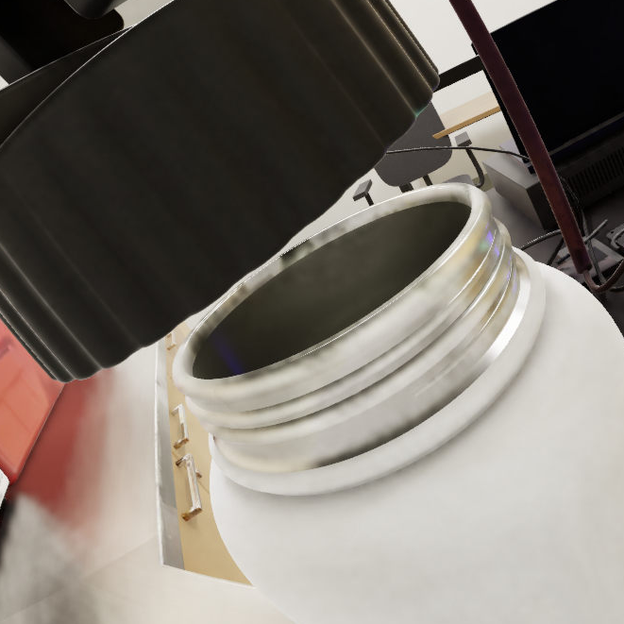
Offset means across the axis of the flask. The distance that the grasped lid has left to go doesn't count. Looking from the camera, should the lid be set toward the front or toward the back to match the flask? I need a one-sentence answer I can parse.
It should be set toward the back.
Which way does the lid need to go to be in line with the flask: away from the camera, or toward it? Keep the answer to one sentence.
It needs to go away from the camera.
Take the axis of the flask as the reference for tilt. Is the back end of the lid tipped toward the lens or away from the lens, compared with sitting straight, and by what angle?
Toward the lens, 6°
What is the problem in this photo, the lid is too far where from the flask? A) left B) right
A
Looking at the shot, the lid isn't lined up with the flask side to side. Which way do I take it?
Right
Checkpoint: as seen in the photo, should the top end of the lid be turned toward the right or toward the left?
right
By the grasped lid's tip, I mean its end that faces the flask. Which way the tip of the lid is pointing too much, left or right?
It points too much to the right.
